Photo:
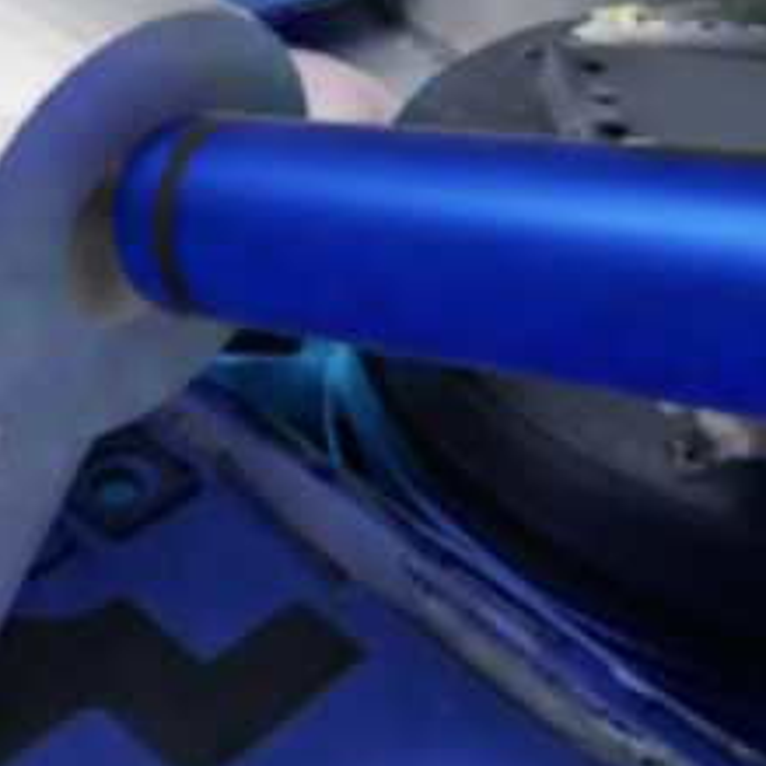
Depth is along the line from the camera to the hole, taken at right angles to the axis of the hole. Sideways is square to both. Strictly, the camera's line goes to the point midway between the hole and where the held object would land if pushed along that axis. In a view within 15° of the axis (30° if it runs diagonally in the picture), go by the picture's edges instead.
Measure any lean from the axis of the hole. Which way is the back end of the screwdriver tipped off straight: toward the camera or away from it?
The back end is tipped toward the camera.

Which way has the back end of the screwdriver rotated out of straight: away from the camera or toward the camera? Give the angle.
Toward the camera, 9.2°

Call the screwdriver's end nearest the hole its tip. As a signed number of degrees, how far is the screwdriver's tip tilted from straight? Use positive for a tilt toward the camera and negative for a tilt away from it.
-9.2°

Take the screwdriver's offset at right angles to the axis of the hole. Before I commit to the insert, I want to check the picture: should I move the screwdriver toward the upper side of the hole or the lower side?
Move it toward the lower side in the picture.

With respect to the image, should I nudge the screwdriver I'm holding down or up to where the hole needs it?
down

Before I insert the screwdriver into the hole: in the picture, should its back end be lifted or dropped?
Dropped
